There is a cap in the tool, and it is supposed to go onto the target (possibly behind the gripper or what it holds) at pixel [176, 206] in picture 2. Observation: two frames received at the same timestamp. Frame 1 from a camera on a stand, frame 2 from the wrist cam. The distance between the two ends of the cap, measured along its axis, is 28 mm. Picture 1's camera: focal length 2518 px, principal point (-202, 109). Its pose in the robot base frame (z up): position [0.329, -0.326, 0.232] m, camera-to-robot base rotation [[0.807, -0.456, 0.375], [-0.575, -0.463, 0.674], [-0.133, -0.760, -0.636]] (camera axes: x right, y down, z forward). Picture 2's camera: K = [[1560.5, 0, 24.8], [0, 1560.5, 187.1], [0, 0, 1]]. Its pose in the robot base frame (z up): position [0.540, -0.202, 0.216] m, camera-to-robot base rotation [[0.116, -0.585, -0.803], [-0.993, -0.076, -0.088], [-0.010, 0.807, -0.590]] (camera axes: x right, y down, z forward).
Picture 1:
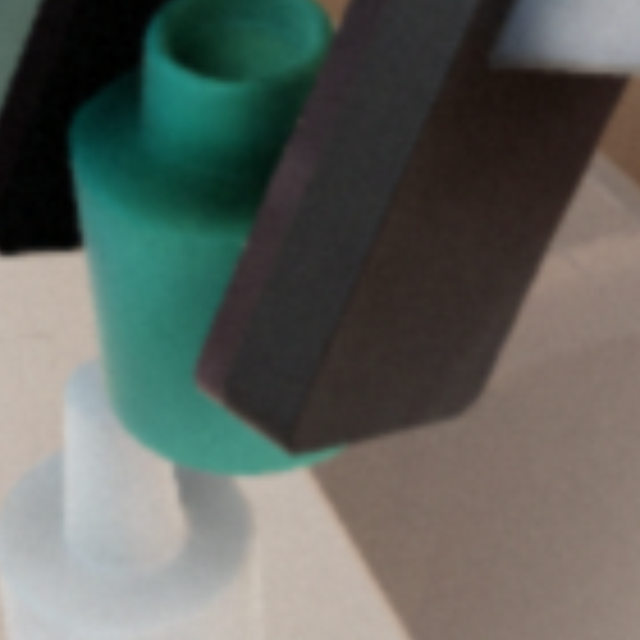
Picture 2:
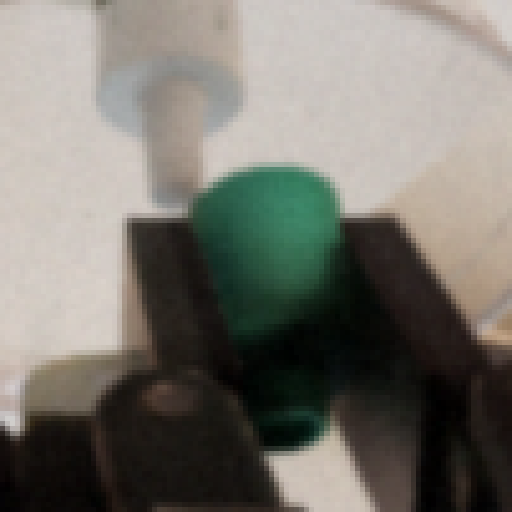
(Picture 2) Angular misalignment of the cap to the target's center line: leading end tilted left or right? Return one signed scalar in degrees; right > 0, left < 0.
0
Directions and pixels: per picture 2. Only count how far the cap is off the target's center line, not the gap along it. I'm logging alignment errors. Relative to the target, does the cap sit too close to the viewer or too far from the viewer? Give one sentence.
It sits too close to the viewer.
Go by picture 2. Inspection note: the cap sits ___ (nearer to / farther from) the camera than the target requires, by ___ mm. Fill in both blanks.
Nearer to, 2.3 mm
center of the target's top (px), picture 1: (109, 372)
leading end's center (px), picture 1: (250, 374)
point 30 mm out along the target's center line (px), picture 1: (80, 8)
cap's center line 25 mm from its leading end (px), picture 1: (240, 66)
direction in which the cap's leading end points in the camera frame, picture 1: [0.14, 0.76, 0.64]
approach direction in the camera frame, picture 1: [0.13, 0.76, 0.64]
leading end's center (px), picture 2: (259, 209)
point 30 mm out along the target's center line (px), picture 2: (190, 444)
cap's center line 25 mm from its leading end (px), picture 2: (278, 411)
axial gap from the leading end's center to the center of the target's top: 0.29 cm
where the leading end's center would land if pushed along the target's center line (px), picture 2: (257, 188)
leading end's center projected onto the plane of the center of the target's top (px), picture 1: (251, 406)
